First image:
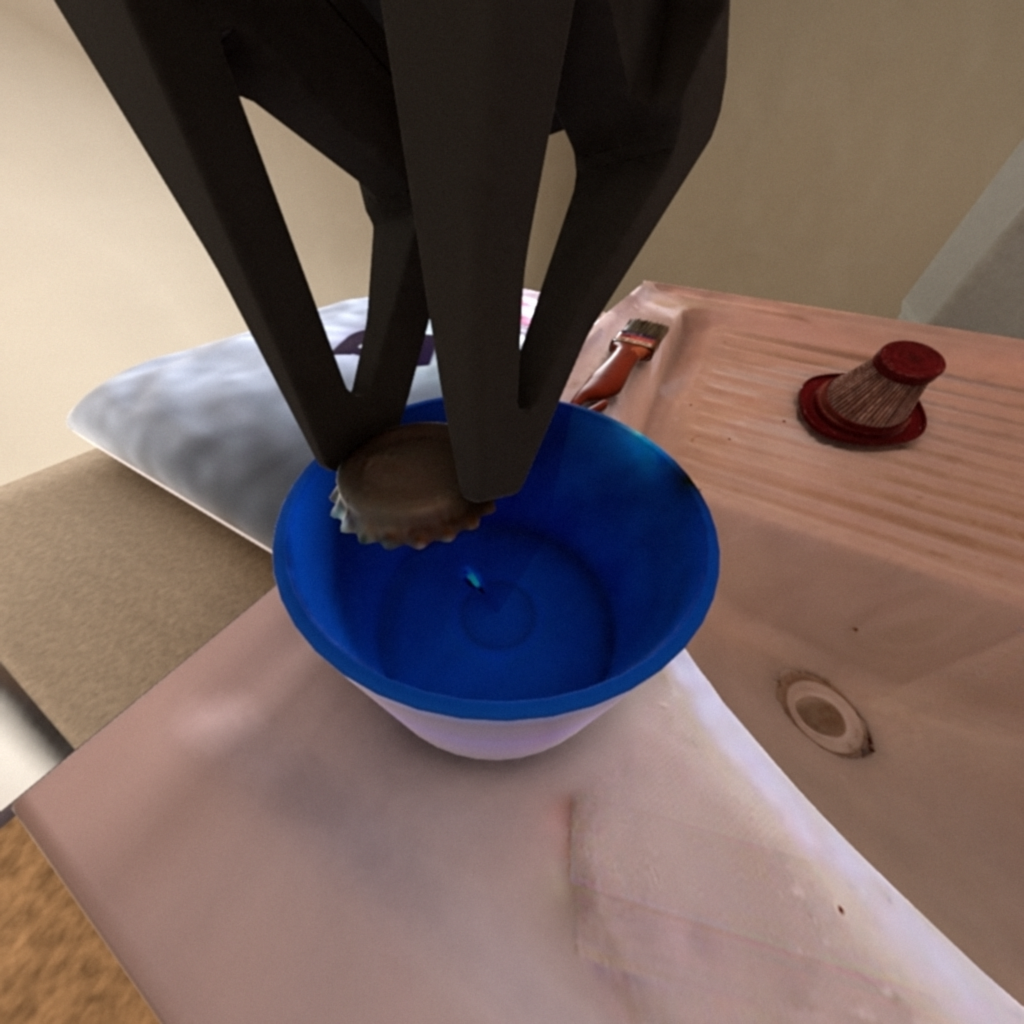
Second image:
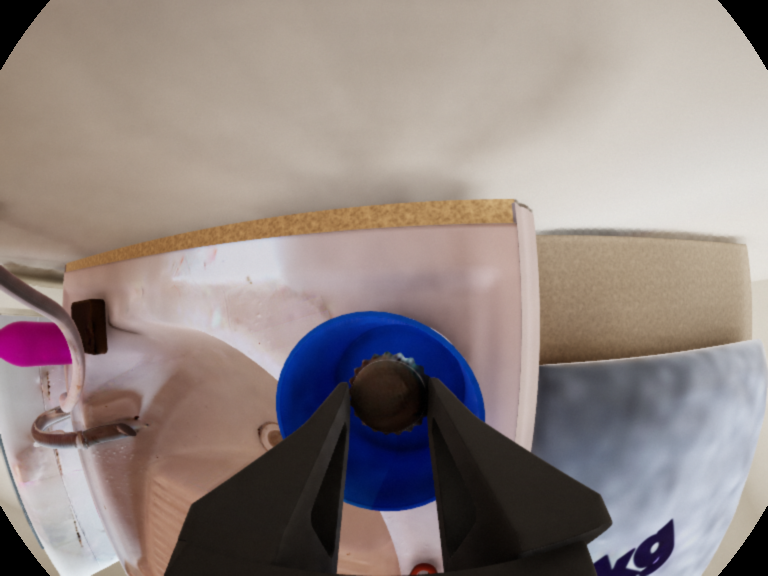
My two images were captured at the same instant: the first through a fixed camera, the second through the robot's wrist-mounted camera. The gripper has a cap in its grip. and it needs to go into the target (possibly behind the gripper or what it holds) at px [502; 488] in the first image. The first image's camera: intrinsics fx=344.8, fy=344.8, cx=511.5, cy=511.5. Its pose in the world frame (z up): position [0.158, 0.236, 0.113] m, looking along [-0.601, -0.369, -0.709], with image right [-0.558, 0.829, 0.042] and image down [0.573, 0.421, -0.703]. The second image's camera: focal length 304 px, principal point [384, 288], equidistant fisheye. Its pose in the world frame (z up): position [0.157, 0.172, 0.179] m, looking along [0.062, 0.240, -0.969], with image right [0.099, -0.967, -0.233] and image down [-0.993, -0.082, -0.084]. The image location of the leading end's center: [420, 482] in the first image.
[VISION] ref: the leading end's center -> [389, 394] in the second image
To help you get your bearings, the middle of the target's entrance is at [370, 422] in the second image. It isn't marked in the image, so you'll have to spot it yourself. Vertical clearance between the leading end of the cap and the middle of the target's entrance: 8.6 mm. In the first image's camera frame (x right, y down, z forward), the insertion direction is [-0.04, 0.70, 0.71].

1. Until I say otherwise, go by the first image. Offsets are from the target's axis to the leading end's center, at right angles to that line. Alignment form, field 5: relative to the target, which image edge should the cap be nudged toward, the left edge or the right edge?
Right edge

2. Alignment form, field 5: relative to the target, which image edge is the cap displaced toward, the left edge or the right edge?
Left edge

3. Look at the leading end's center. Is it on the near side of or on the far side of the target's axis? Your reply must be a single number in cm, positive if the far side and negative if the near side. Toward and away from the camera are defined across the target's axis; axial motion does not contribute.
-0.6

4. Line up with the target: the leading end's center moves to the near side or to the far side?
far side

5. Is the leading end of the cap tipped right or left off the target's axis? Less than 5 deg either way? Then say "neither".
neither

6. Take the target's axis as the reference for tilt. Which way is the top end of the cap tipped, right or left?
It's tipped left.

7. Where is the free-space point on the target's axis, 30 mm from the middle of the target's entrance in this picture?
[506, 357]

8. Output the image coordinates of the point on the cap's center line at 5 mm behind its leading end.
[415, 462]

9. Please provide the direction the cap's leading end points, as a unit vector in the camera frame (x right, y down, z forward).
[0.01, 0.70, 0.71]

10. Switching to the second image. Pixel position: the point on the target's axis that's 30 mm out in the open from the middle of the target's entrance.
[346, 450]

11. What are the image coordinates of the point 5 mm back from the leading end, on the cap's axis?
[387, 397]

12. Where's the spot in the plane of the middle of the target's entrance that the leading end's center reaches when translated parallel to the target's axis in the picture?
[394, 389]

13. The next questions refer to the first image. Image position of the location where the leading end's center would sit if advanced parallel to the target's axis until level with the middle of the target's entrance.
[426, 513]

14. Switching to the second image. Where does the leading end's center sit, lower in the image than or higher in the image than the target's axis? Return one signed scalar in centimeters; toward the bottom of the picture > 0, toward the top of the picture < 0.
-1.5

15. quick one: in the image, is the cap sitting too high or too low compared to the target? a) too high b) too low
a
